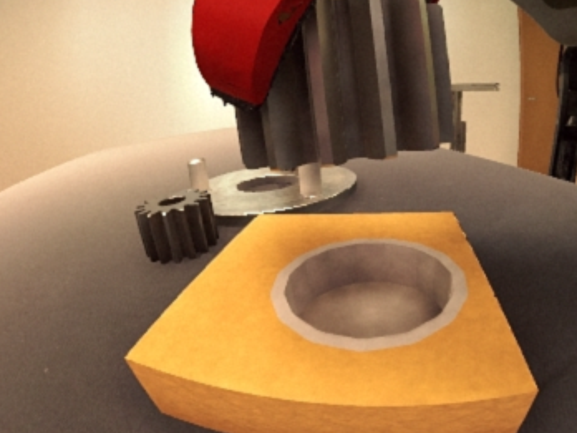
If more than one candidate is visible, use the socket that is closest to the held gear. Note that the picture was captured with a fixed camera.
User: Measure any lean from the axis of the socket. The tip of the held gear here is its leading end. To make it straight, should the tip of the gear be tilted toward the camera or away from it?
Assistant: The tip should be tilted 2° away from the camera.
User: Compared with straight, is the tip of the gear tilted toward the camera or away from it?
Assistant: The tip is tilted 2° toward the camera.
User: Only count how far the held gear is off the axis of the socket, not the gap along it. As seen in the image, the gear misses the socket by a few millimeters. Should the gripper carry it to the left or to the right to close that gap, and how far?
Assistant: To the right, 3 mm
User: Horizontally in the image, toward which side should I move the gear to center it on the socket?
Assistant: The right.
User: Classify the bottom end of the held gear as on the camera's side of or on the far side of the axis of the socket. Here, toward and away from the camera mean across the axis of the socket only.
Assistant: Camera's side
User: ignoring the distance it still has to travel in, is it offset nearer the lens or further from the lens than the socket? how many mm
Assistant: nearer the lens, 7 mm
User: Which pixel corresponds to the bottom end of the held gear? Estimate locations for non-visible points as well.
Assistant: [348, 147]
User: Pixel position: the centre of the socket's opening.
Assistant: [368, 280]
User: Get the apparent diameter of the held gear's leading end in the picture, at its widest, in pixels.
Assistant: 213
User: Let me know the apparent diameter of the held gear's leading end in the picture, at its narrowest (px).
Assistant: 26
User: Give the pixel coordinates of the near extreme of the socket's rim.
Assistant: [374, 338]
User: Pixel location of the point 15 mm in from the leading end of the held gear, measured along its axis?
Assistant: [339, 73]
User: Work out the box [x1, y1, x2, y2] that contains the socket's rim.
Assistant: [285, 243, 453, 338]
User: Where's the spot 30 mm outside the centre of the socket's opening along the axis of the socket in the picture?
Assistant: [363, 167]
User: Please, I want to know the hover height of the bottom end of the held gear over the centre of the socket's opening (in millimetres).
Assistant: 36
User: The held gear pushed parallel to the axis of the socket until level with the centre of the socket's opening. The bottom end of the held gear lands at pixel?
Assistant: [358, 295]
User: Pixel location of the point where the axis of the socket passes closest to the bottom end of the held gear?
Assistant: [361, 142]
